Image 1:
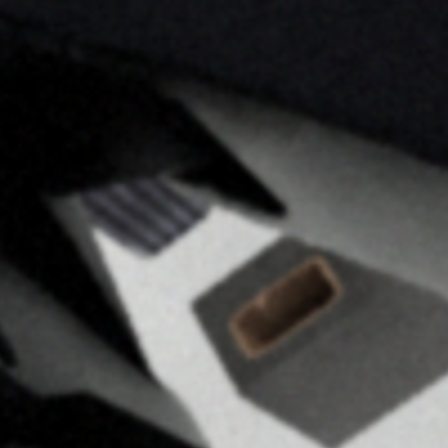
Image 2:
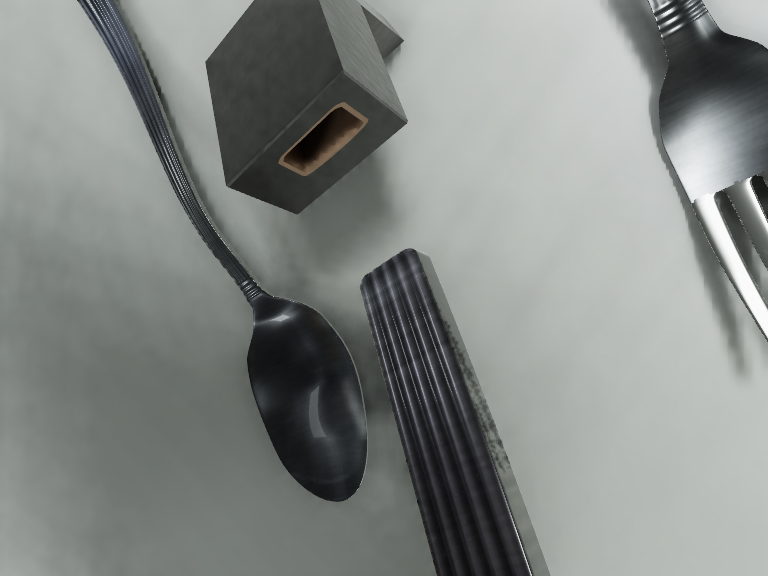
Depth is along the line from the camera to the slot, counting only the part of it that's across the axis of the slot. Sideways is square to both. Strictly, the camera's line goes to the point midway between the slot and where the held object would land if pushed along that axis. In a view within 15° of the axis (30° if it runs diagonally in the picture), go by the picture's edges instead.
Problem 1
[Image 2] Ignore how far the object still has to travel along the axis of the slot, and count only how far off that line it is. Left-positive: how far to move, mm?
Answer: 4.7 mm
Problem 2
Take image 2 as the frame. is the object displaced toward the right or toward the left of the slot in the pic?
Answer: toward the right
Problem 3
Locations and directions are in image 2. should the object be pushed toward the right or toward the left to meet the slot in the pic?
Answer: toward the left
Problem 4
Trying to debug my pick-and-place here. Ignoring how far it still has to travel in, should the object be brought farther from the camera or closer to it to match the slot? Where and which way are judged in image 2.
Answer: Closer
